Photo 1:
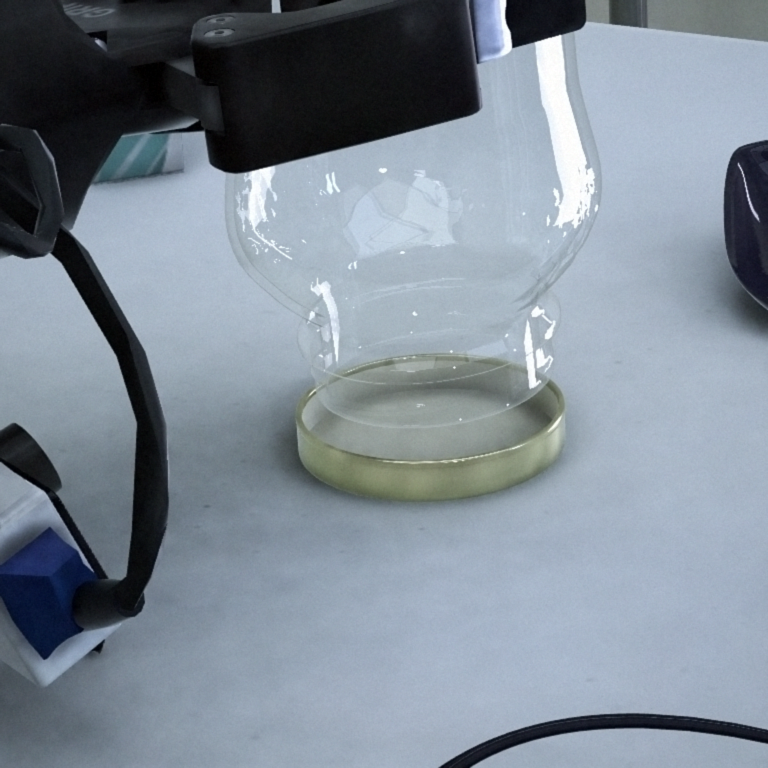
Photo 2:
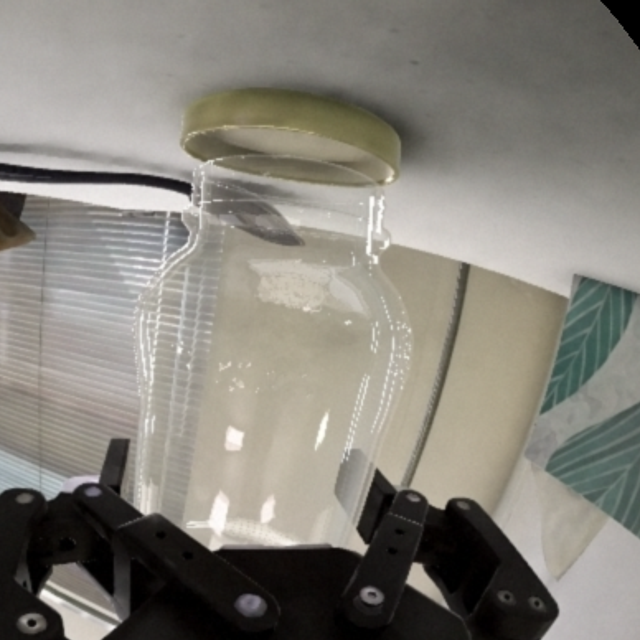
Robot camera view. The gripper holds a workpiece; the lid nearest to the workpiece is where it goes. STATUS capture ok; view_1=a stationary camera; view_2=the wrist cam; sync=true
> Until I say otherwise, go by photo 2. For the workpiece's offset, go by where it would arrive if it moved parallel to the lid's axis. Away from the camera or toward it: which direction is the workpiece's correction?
Toward the camera.
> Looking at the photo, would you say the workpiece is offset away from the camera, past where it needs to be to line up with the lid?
Yes
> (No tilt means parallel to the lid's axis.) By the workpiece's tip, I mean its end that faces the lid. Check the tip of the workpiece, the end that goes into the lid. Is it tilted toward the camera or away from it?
Away from it
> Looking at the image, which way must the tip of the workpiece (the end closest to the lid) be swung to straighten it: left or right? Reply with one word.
right
